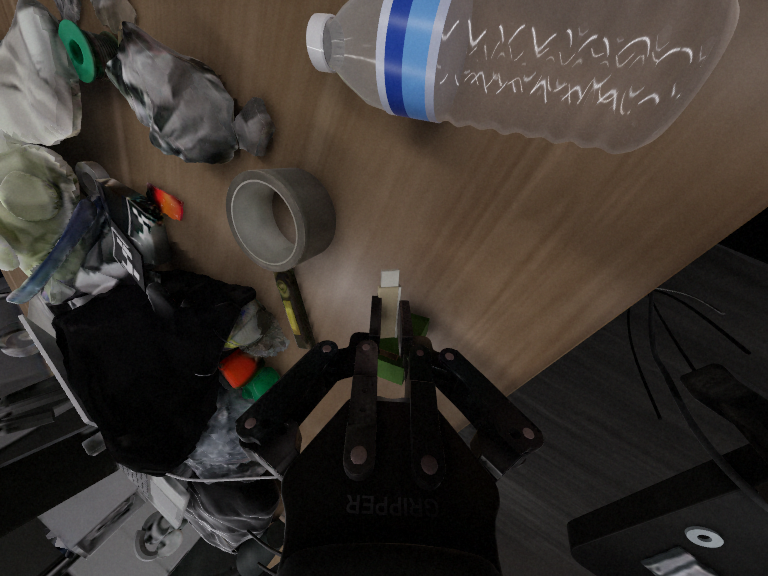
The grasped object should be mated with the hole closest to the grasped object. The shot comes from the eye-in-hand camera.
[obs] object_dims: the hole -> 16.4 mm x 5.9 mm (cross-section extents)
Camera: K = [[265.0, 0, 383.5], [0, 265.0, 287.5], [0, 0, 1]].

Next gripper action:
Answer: Twist the grasped object 35° clockwise, as seen from its tail end. Shift the grasped object 2 mm right and 4 mm away from the camera. Then push it straight in.
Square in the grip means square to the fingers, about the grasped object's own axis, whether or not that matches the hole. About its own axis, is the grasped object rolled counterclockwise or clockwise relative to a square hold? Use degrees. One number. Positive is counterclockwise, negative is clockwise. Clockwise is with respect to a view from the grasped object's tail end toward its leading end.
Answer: 12
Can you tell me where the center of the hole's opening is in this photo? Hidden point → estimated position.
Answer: (387, 354)
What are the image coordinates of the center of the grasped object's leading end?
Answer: (386, 336)
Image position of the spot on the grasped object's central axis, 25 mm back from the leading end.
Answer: (388, 309)
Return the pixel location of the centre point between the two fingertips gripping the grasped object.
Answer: (388, 306)
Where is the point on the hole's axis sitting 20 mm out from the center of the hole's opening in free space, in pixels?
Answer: (389, 334)
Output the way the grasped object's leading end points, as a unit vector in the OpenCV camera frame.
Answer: [-0.04, 0.87, 0.49]
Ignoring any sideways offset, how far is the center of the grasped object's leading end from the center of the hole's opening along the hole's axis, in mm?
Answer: 21 mm
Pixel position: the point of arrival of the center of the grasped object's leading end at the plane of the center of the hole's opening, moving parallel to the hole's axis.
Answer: (384, 357)
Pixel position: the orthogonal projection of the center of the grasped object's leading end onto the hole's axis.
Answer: (389, 333)
